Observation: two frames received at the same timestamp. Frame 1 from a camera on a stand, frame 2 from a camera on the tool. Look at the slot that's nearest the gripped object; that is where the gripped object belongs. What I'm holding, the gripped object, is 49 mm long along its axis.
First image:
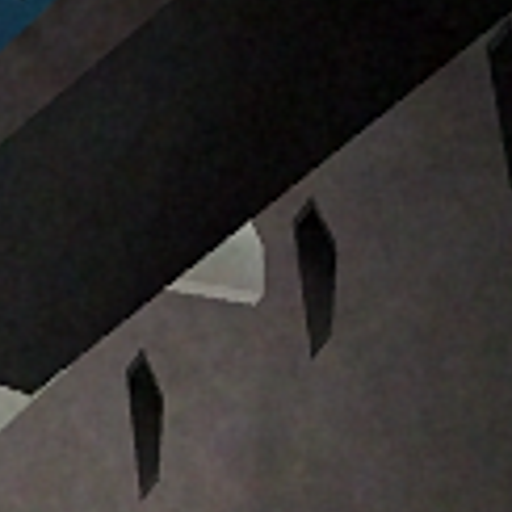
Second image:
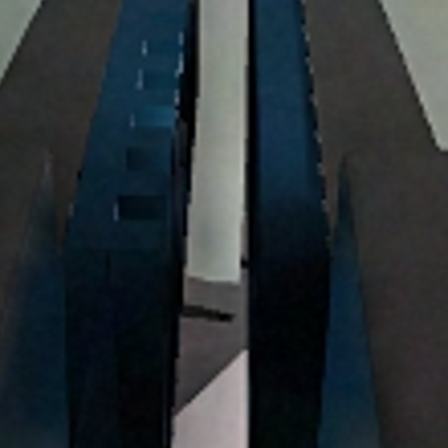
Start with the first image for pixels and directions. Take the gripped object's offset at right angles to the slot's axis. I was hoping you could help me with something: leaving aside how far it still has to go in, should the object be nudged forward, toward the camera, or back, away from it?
forward
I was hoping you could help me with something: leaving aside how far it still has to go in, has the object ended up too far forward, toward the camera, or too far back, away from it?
back
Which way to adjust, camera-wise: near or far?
Near.
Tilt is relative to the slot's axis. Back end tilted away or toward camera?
toward
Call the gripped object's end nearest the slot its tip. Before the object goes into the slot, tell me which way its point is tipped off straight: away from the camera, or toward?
Away
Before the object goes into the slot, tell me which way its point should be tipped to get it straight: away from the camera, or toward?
Toward
